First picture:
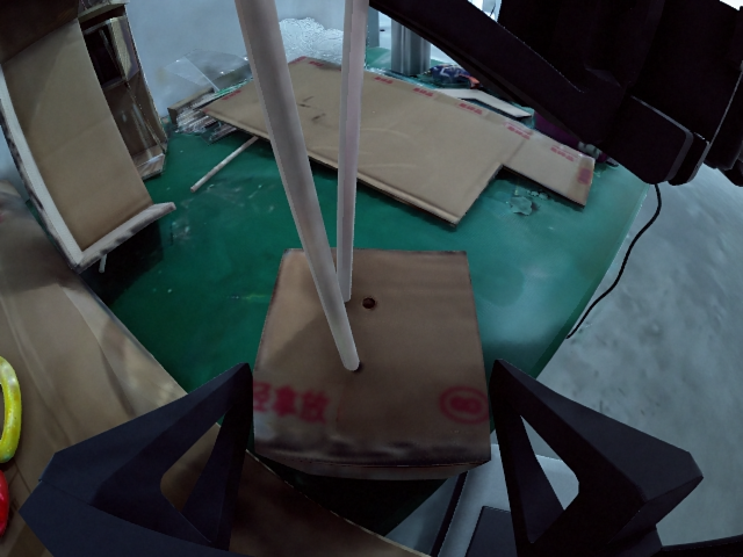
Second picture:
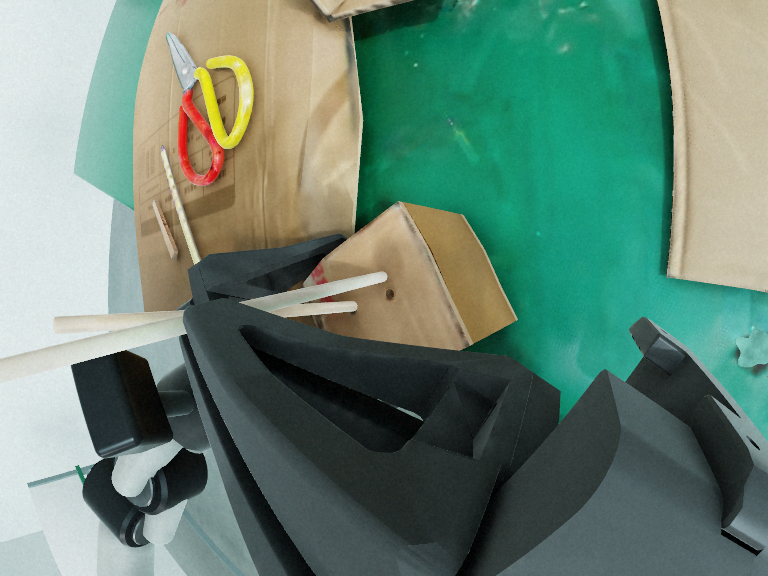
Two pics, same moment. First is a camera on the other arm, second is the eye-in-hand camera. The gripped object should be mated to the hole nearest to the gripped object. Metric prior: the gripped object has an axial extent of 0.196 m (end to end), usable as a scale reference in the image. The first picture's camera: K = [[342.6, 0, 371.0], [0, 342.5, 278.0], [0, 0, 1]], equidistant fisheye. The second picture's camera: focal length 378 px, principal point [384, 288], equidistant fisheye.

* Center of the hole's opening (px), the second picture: [389, 294]
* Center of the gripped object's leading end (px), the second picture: [383, 276]
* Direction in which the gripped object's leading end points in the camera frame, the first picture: [-0.08, 0.67, 0.74]
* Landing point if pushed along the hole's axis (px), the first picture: [343, 299]
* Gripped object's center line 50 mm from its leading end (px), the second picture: [315, 292]
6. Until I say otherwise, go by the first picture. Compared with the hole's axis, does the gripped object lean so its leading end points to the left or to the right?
Left
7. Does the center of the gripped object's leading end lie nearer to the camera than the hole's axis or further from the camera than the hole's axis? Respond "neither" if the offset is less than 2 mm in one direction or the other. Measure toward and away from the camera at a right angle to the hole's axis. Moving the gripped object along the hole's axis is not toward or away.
Further
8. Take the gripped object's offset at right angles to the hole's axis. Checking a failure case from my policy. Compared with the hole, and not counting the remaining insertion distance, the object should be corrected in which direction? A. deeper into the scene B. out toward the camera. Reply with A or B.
B
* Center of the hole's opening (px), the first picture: [368, 303]
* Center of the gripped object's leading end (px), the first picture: [343, 298]
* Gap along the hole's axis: 0.6 mm
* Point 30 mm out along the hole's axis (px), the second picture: [348, 301]
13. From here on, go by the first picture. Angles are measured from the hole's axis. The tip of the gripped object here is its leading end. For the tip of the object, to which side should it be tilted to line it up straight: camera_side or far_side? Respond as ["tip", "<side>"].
["tip", "far_side"]
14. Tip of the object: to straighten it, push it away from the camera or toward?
Away
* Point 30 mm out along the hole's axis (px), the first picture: [365, 238]
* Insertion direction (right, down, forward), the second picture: [0.55, -0.08, 0.83]
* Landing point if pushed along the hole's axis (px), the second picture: [384, 276]
